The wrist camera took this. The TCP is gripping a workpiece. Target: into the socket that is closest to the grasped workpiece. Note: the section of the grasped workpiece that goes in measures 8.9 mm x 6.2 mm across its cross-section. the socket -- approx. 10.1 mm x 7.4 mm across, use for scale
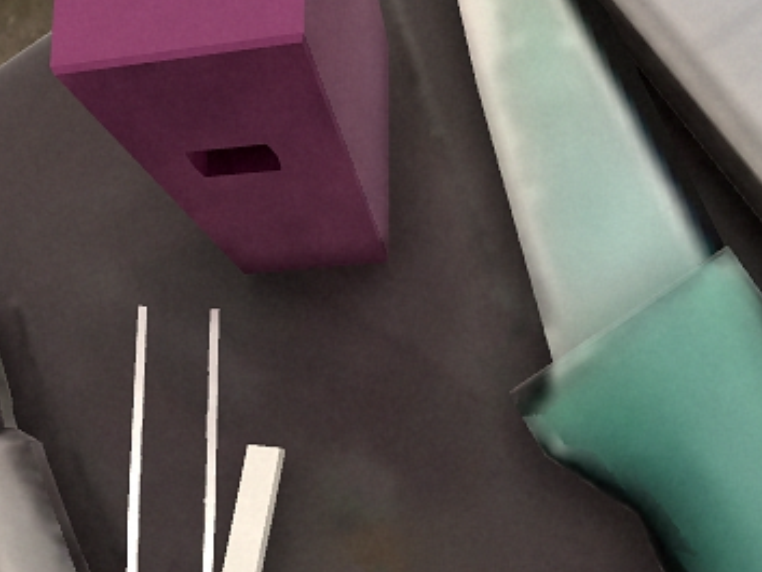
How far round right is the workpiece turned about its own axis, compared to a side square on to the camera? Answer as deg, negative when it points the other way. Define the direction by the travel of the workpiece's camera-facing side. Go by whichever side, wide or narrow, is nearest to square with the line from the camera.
0.3
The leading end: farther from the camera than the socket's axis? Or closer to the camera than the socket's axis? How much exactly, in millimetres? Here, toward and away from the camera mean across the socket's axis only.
0.2 mm farther
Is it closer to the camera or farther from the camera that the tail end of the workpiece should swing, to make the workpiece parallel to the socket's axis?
Farther
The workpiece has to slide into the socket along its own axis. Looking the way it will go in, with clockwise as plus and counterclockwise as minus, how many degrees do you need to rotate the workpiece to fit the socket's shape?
-20.2°
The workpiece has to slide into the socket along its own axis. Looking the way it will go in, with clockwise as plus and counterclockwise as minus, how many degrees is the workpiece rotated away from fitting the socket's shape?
+20.2°
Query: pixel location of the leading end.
[178, 309]
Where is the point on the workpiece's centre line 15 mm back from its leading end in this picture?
[174, 436]
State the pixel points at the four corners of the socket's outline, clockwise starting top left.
[182, 152], [270, 143], [285, 169], [202, 177]
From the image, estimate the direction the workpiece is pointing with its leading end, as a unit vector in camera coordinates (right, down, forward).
[0.01, -0.92, 0.38]
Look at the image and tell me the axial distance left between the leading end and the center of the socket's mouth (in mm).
17.6
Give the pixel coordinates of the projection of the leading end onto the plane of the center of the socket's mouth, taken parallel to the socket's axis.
[184, 160]
